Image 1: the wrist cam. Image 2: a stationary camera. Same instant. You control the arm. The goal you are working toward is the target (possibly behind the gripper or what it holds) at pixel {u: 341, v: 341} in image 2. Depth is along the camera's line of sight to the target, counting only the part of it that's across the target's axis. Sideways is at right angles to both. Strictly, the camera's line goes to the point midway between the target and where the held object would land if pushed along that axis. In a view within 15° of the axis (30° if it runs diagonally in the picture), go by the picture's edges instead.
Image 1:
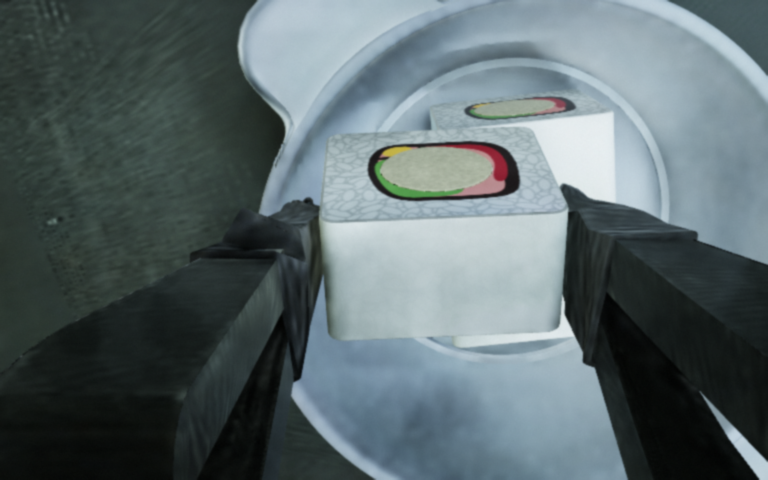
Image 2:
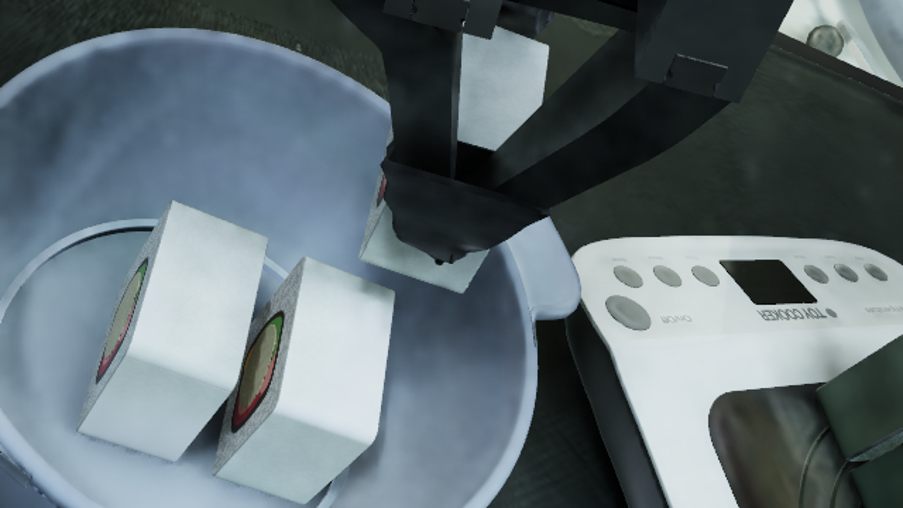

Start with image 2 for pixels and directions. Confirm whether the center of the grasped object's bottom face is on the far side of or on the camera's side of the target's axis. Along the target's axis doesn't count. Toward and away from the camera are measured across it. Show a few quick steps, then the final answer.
Image 2: leading end at [355, 242], target at [341, 341]
Image 1: leading end at [426, 193], target at [528, 170]
Let g be the gap along the axis, d the offset away from image 2's camera, and s the offset to the right in image 2
s ≈ -11.1 mm
In image 2 it looks 17.2 mm out along the axis: 0.62 g + 0.78 d + 0.03 s = 17.2
In image 1 it looks -8.9 mm out along the axis: 0.29 g - 0.8 d - 0.52 s = -8.9
Solving: g = 3.6 mm, d = 19.6 mm
Answer: far side
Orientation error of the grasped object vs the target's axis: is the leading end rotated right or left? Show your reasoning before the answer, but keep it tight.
Leading end at [355, 242]
10 mm back along its center line: [368, 214]
If it were straight, that would be at [376, 217]
The difference has a component of 7.7 px left
At about 4.91 px/mm, that's 7.7 / 4.91 = 1.6 mm
Its back end leans asin(1.6 / 10) = 9° that way, so its leading end points right
Answer: right
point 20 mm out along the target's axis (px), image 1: [546, 194]
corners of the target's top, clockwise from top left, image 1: [440, 131], [610, 111], [614, 209], [450, 228]
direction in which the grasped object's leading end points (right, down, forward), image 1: [-0.02, -0.46, 0.89]
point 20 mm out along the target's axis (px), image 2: [385, 292]
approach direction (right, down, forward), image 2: [-0.49, 0.51, 0.71]
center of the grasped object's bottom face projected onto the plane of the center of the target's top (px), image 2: [348, 251]
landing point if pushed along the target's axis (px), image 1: [425, 189]
